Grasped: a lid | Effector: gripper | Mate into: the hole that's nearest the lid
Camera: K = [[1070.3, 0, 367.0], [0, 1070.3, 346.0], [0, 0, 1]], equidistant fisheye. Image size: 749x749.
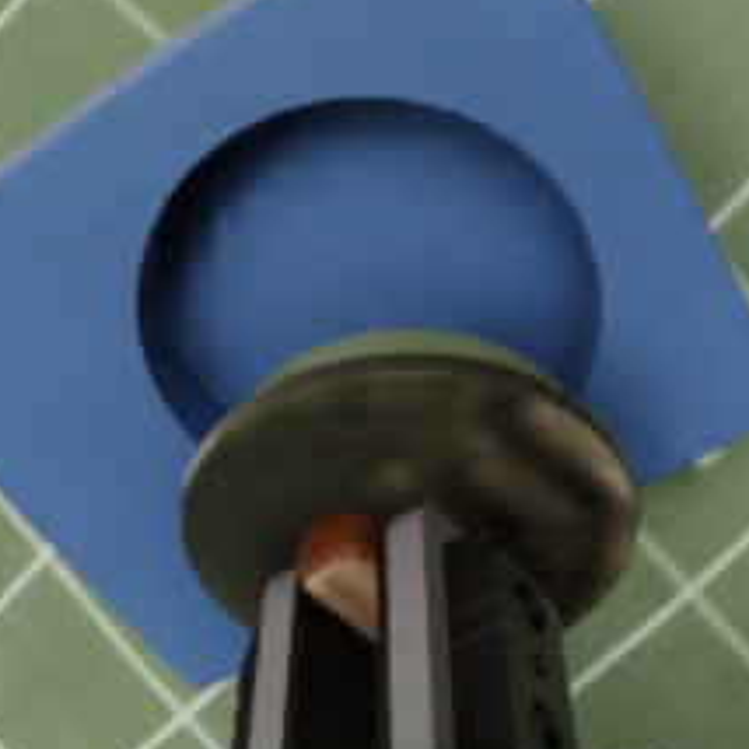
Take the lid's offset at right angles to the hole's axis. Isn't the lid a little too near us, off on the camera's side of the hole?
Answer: No
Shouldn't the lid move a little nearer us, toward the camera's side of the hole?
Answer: Yes
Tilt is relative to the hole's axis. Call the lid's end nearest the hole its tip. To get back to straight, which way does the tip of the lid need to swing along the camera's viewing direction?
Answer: Away from the camera
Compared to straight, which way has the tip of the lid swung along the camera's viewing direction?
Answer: Toward the camera
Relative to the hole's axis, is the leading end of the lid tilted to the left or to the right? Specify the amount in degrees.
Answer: 0°
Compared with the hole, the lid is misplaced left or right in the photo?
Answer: Right
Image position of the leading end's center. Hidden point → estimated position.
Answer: (409, 469)
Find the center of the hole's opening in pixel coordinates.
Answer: (368, 325)
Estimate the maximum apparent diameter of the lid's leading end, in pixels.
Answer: 358 px
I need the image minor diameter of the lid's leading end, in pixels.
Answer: 252 px
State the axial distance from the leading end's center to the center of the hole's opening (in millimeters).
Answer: 7 mm
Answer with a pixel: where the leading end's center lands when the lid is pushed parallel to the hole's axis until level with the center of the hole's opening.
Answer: (408, 439)
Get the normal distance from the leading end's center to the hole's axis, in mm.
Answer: 19 mm
